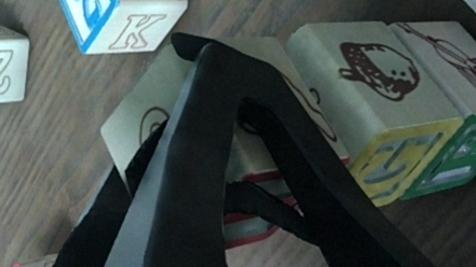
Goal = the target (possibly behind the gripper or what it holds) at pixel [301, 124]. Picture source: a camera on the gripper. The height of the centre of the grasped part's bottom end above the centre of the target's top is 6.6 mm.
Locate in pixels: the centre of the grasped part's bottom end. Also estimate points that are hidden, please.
(274, 137)
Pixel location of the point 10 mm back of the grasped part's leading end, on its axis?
(240, 142)
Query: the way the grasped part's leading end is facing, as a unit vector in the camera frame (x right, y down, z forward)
[0.68, 0.05, 0.73]
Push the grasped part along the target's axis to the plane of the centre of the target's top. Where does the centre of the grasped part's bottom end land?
(297, 134)
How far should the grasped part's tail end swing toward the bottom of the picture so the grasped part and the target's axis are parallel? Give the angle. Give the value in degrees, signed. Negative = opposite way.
1
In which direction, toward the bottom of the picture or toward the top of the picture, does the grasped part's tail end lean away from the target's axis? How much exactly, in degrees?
Up, 1°
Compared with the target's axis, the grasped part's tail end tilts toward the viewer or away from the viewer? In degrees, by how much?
Toward, 4°
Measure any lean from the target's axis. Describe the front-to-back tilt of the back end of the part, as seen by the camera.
Leaning toward the camera
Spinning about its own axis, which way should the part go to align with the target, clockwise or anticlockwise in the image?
It should go anticlockwise.
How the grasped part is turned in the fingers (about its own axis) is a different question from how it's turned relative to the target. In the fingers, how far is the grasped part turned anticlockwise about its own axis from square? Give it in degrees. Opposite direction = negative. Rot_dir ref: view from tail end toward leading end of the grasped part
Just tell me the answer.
1
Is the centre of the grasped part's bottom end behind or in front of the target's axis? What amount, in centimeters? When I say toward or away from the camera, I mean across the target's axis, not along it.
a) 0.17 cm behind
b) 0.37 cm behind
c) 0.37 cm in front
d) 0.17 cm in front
a
